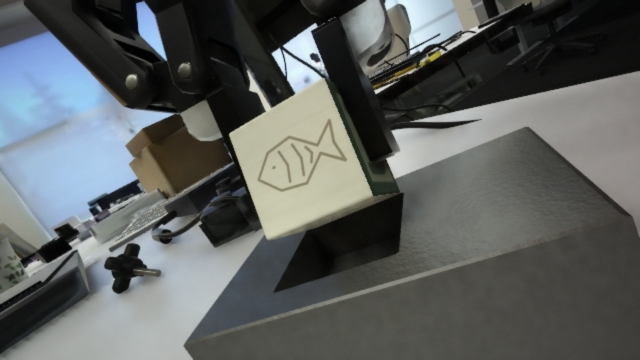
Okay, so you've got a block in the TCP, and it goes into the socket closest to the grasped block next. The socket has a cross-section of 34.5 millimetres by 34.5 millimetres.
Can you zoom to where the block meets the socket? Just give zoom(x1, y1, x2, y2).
zoom(180, 40, 500, 360)
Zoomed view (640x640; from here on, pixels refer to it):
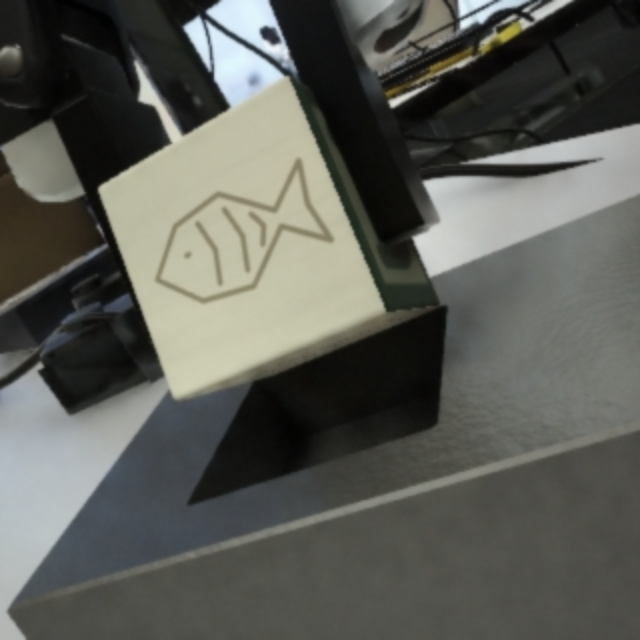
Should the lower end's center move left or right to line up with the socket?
left
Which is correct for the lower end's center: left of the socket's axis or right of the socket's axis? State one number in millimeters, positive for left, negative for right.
-2
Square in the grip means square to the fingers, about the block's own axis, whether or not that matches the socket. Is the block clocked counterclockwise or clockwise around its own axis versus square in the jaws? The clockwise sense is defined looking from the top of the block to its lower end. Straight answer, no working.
clockwise
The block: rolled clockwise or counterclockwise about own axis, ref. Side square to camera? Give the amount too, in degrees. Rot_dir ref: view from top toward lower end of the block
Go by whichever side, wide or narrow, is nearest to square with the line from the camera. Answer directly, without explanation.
clockwise, 21 deg
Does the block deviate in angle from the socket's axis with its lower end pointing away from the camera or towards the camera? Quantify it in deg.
towards, 22 deg
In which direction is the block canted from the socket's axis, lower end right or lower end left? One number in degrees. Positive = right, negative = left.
-7
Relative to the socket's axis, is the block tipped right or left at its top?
right
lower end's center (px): (318, 351)
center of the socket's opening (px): (327, 396)
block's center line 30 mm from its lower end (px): (242, 155)
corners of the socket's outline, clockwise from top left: (255, 376), (447, 303), (438, 426), (184, 507)
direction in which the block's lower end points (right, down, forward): [0.36, 0.92, -0.16]
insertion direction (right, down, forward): [0.47, 0.86, 0.22]
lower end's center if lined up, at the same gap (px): (306, 357)
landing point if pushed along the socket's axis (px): (340, 390)
